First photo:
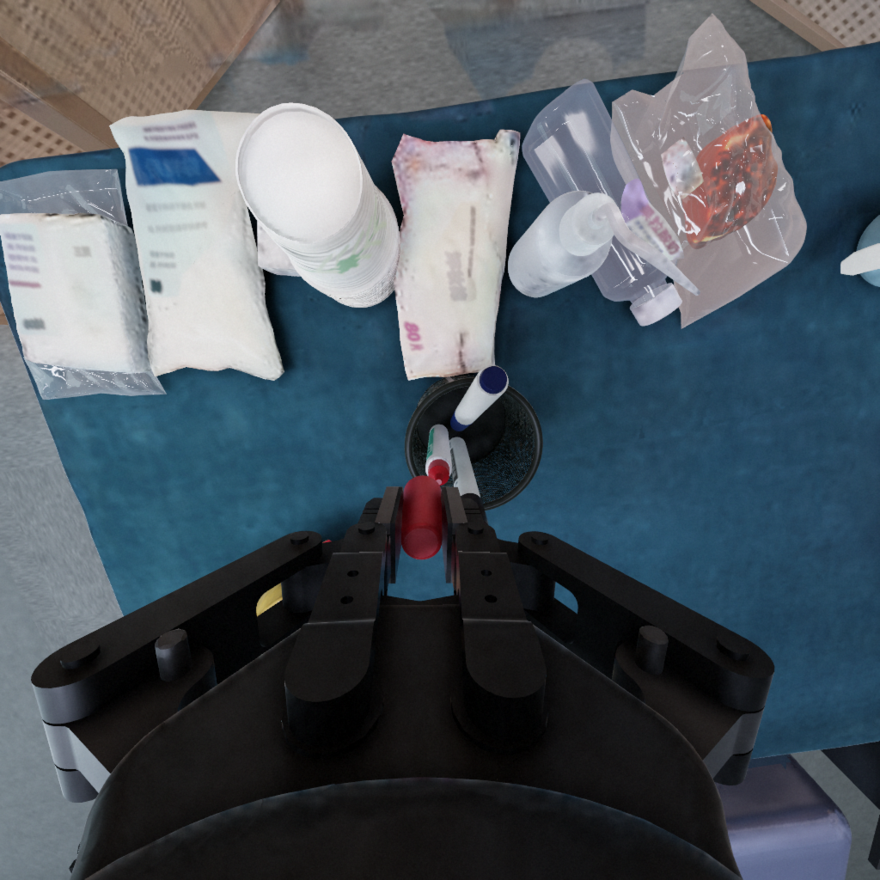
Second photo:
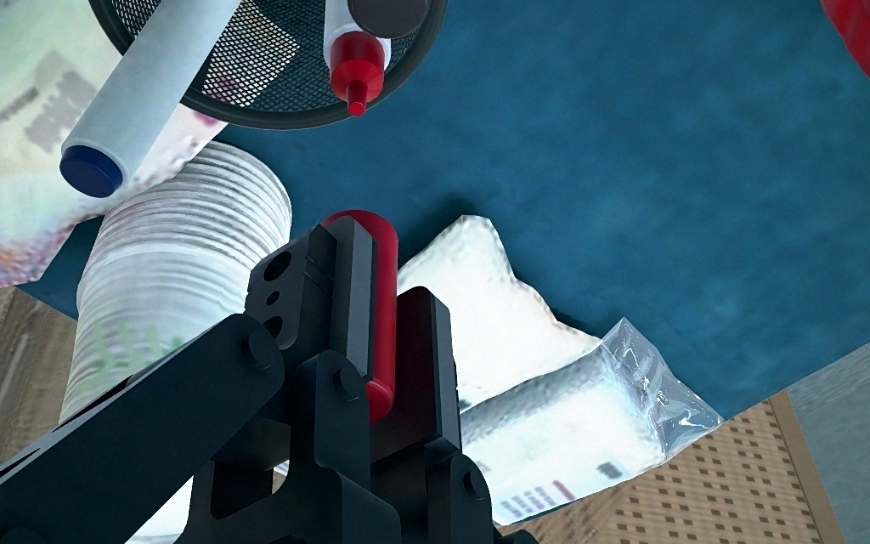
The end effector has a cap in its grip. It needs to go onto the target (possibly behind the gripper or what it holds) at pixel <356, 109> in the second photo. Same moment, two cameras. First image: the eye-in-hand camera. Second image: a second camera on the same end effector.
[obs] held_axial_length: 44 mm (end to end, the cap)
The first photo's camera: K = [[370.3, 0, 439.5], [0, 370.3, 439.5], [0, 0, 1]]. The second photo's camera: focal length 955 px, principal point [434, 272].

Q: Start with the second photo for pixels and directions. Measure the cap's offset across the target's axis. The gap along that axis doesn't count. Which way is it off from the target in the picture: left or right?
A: Right
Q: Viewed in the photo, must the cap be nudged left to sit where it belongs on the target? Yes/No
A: Yes
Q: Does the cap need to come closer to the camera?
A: Yes.
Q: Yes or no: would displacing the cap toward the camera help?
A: Yes
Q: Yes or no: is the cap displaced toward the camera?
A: No
